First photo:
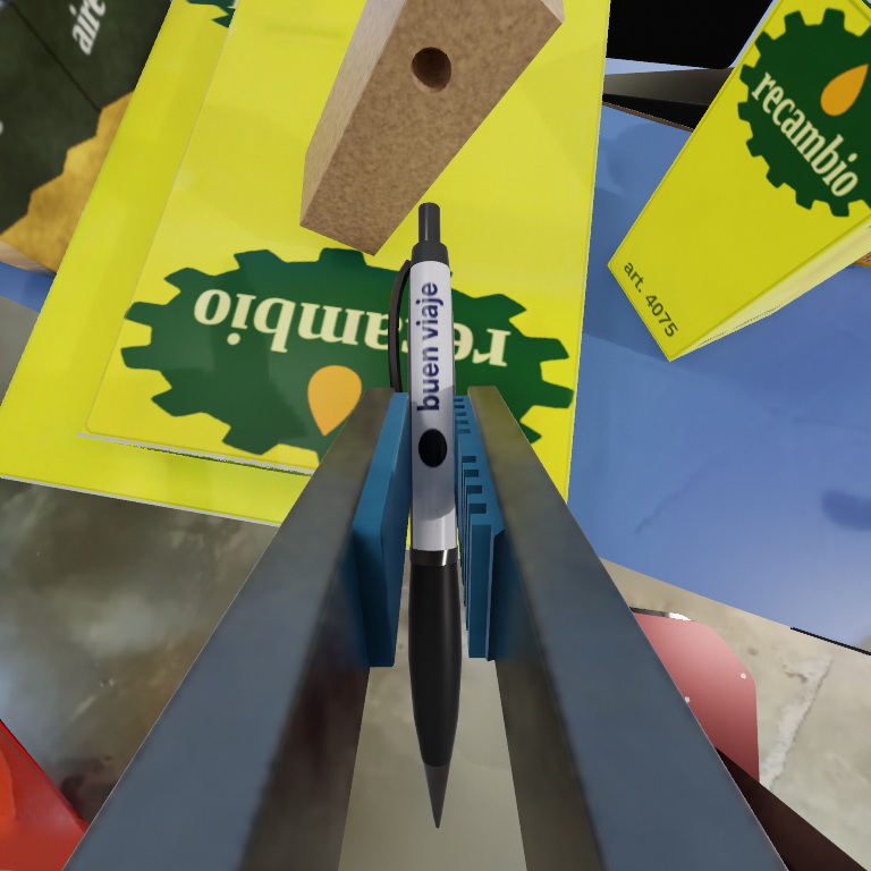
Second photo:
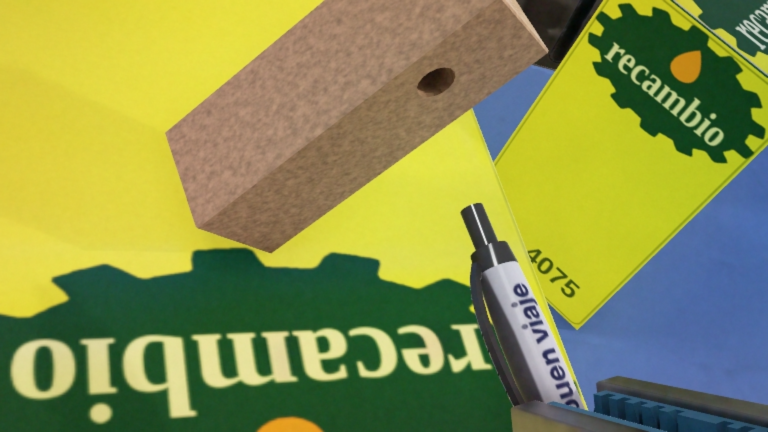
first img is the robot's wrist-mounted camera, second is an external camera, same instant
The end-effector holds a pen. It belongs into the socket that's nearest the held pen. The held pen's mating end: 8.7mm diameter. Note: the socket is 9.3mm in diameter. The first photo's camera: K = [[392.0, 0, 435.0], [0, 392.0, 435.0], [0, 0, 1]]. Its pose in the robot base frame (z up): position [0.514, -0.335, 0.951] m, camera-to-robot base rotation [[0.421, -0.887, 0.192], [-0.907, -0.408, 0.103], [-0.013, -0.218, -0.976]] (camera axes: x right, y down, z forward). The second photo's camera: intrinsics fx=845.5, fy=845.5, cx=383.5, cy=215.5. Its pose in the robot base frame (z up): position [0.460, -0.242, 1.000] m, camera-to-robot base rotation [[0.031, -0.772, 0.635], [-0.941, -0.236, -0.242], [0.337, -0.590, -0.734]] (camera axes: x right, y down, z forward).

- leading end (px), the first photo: (429, 209)
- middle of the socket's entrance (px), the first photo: (431, 71)
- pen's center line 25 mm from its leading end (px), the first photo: (430, 313)
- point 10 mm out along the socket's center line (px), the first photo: (431, 106)
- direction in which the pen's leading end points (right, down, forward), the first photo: [-0.01, -1.00, 0.08]
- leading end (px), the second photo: (471, 208)
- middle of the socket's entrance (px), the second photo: (436, 82)
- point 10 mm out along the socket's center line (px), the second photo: (454, 115)
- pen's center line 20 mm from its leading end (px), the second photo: (506, 292)
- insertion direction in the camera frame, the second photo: [-0.37, -0.80, 0.47]
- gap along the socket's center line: 28.8 mm
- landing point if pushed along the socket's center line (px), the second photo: (419, 109)
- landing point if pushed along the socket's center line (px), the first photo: (429, 111)
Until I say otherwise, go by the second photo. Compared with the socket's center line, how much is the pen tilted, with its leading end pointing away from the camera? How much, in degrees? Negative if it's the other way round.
-7
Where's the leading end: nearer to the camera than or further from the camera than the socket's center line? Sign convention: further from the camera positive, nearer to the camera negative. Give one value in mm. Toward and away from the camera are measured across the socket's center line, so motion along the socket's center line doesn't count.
+6.2
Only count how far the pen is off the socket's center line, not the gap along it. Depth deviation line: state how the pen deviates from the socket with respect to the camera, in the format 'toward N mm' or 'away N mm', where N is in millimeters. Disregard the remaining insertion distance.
away 6.2 mm
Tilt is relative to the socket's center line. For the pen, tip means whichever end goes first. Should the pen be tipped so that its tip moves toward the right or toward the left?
Its tip should move toward the left.
